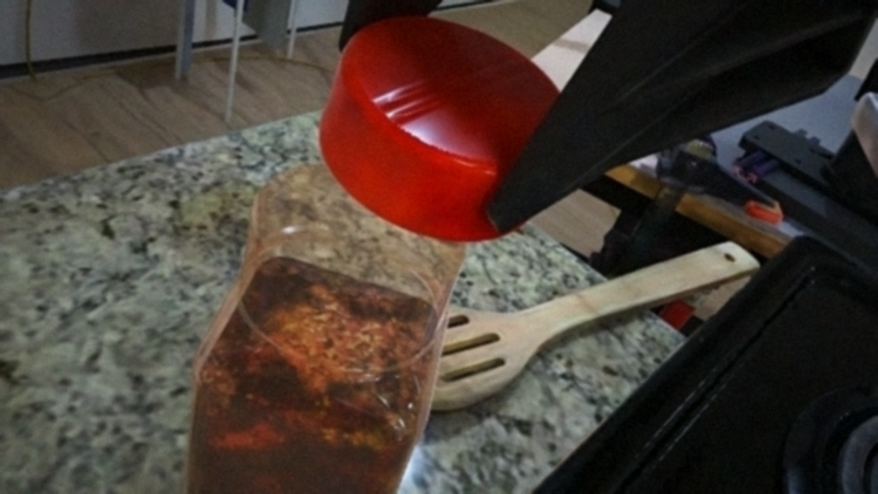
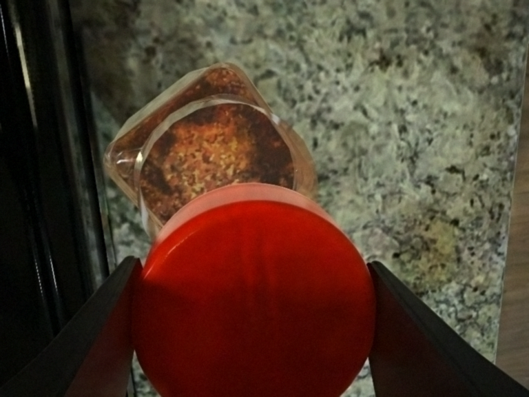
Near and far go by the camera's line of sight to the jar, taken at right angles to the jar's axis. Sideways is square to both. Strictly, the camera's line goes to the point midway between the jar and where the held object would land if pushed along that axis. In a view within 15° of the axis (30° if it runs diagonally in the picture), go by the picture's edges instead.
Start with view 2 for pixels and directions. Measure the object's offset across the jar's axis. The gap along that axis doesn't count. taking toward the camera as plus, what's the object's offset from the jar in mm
-21.6 mm
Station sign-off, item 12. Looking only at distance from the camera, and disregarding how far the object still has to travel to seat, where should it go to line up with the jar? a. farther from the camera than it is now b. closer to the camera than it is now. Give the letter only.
b
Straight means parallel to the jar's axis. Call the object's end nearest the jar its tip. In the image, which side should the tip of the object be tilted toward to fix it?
Left
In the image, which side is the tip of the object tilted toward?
Right
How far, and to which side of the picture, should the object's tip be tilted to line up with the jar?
5° to the left
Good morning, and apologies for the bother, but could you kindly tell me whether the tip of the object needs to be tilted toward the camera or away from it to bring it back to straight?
Toward
